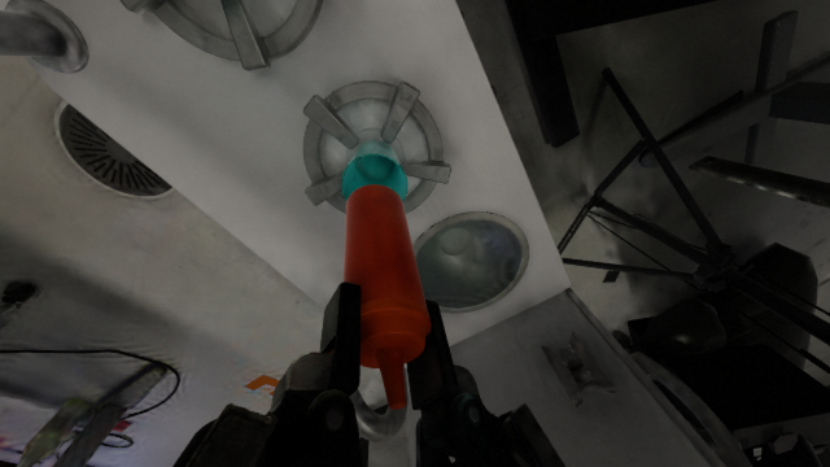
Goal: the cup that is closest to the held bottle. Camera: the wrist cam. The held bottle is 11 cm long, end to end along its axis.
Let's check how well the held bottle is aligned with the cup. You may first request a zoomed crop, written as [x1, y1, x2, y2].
[230, 40, 570, 380]
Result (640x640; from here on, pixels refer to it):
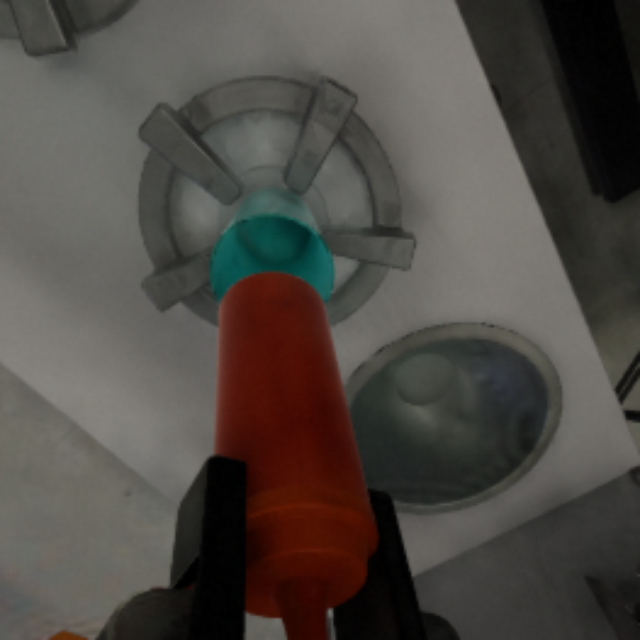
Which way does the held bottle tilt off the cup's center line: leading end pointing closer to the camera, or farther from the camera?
closer
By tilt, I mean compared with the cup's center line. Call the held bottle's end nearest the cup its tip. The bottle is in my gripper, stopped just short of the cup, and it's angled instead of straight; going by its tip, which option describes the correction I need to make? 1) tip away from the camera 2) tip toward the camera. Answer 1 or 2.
1
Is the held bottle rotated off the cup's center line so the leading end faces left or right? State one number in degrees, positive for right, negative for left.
-2
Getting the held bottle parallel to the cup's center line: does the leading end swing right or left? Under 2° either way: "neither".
neither
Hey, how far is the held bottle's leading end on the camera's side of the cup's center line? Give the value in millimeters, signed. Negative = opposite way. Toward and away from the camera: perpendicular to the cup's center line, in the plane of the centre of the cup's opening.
0.1
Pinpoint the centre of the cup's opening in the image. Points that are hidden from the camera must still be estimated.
(272, 276)
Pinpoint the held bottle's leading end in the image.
(273, 314)
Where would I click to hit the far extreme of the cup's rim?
(270, 329)
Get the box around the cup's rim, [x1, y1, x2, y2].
[212, 217, 331, 328]
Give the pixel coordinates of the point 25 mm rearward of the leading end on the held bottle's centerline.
(273, 366)
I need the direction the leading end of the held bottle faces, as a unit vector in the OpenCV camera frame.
[-0.11, -0.68, 0.73]
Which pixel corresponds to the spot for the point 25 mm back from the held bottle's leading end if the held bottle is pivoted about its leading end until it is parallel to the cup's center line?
(271, 352)
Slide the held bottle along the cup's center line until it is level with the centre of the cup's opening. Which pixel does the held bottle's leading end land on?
(274, 276)
